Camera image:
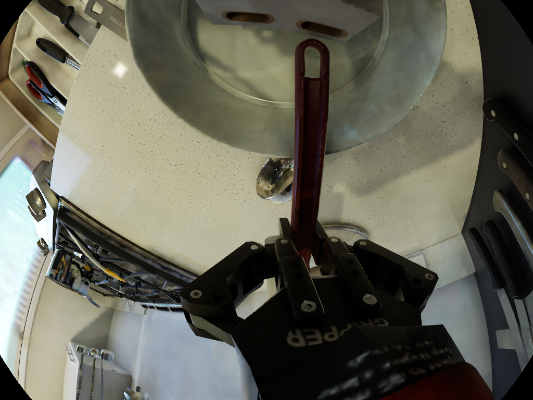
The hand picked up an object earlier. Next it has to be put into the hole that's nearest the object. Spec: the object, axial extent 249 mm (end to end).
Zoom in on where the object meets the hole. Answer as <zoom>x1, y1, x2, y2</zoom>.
<zoom>220, 0, 400, 180</zoom>
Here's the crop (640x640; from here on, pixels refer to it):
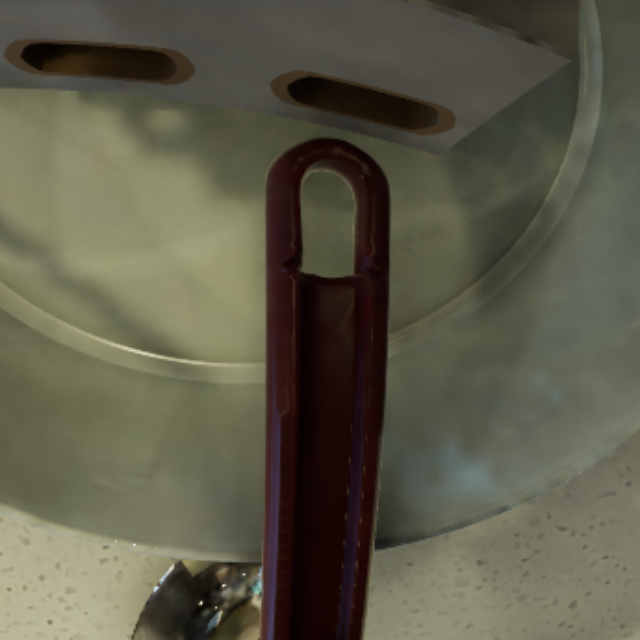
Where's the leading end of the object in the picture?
(327, 138)
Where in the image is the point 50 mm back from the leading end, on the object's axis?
(323, 431)
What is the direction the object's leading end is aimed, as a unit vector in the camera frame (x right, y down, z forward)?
[0.00, -0.90, -0.43]
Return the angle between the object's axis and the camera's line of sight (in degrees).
72 degrees
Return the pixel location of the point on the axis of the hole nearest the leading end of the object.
(361, 120)
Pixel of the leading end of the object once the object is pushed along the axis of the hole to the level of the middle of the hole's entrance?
(330, 123)
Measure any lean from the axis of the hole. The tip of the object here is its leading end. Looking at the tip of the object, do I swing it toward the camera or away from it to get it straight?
Away
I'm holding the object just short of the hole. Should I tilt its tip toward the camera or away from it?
Away from the camera.
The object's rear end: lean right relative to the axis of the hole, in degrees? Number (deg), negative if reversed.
8
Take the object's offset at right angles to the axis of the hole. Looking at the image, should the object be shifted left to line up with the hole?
No
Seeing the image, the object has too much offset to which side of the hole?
The left
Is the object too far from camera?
Yes
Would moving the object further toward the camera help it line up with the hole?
Yes
